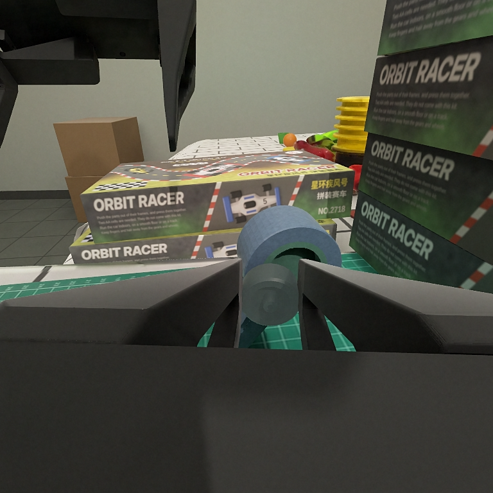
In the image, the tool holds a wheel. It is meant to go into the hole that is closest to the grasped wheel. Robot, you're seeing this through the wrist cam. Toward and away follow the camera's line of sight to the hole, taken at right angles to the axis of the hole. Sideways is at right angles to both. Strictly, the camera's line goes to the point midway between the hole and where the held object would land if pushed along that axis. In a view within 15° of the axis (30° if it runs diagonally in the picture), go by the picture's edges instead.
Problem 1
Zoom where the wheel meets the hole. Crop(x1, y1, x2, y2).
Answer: crop(160, 150, 370, 360)
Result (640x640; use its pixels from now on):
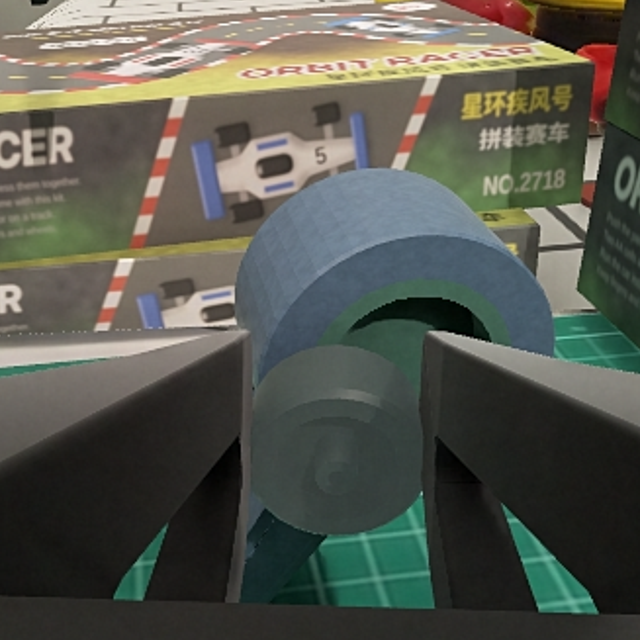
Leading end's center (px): (335, 414)
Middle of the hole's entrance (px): (410, 373)
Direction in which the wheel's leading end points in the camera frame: [0.06, -0.45, 0.89]
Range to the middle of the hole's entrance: 12.5 cm
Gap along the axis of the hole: 9 mm
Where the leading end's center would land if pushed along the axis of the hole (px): (320, 376)
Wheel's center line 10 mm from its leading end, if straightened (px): (355, 464)

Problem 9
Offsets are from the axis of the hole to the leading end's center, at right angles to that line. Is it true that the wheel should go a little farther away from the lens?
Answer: Yes

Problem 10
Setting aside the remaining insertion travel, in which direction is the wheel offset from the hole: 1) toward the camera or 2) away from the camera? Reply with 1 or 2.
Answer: 1

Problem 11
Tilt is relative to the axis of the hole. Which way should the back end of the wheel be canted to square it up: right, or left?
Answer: It should be canted right.

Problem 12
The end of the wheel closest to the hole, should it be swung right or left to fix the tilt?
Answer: It should be swung left.

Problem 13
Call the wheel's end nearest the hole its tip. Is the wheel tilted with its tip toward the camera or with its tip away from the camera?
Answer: It's tilted 6° with its tip away from the camera.

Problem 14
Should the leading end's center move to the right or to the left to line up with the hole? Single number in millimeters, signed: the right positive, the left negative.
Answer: 11

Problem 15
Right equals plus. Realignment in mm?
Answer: 11 mm
